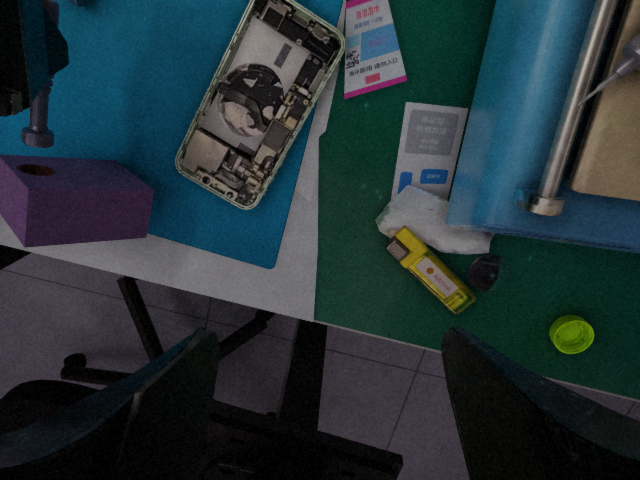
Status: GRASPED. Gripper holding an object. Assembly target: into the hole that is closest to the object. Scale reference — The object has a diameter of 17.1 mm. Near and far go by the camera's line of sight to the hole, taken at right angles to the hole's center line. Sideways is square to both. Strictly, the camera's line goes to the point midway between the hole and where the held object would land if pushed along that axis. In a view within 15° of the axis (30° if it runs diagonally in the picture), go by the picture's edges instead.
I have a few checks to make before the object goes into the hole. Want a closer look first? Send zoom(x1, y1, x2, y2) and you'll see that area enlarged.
zoom(0, 80, 140, 220)
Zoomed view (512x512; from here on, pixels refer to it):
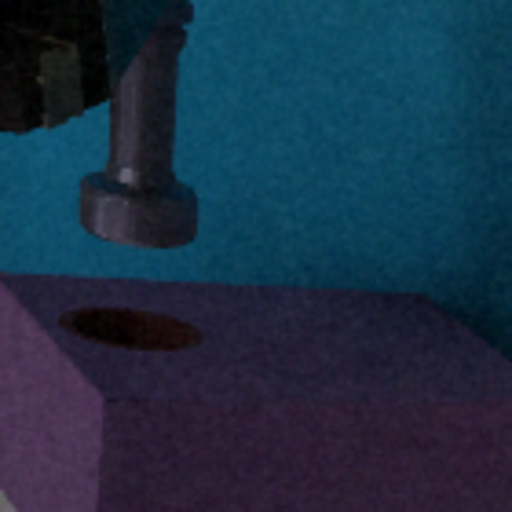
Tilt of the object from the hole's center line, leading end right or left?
right
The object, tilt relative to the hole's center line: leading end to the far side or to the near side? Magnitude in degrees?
far side, 1.2 deg
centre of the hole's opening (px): [132, 329]
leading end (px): [138, 232]
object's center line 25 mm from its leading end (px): [143, 86]
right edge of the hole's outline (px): [191, 336]
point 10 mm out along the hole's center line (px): [136, 274]
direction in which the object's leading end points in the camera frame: [-0.27, 0.89, 0.38]
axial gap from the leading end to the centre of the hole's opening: 17.4 mm
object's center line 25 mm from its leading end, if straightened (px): [149, 86]
